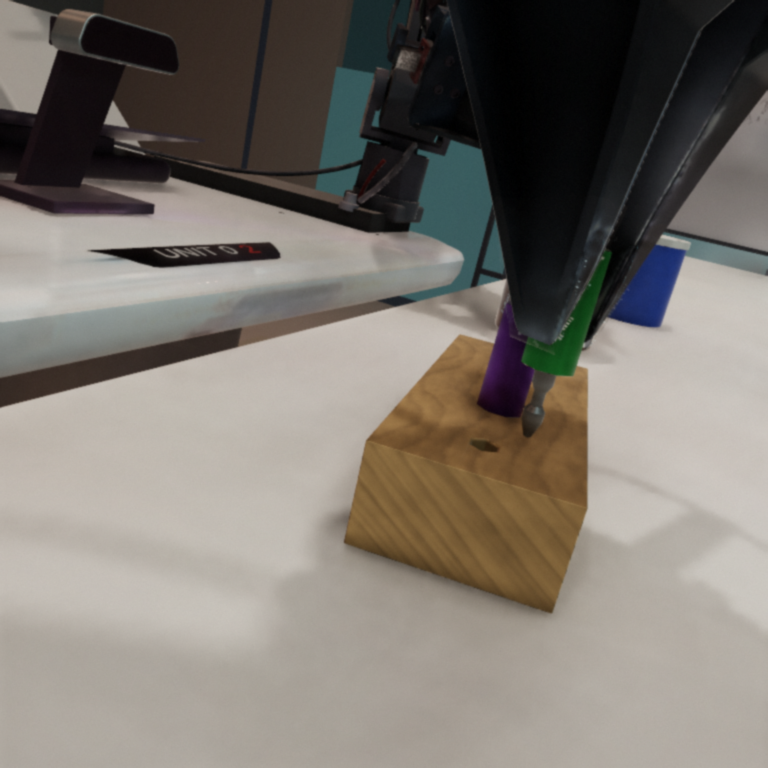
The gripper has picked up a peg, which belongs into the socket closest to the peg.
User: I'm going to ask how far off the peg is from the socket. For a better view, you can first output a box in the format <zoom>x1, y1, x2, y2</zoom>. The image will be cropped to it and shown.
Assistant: <zoom>460, 330, 610, 480</zoom>
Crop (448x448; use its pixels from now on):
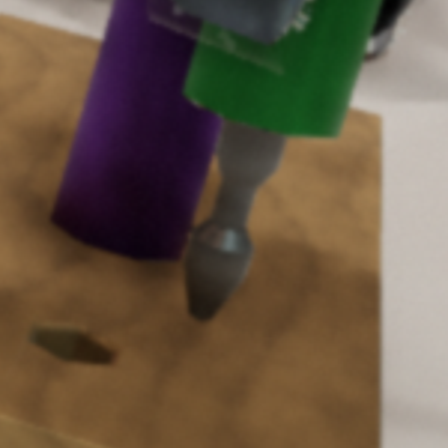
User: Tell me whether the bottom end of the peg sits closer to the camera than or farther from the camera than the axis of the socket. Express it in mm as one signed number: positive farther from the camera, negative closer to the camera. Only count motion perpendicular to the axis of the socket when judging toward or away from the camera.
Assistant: 5.3
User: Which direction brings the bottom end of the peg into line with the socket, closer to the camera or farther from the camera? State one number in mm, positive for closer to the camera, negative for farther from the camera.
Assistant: 5.3
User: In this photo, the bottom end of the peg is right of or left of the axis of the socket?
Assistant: right
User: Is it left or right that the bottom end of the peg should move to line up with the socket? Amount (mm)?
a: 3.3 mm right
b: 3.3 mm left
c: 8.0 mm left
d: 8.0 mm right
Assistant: c
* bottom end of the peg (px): (199, 318)
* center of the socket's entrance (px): (74, 343)
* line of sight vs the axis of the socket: 69°
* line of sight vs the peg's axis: 71°
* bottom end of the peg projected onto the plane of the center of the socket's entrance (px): (189, 349)
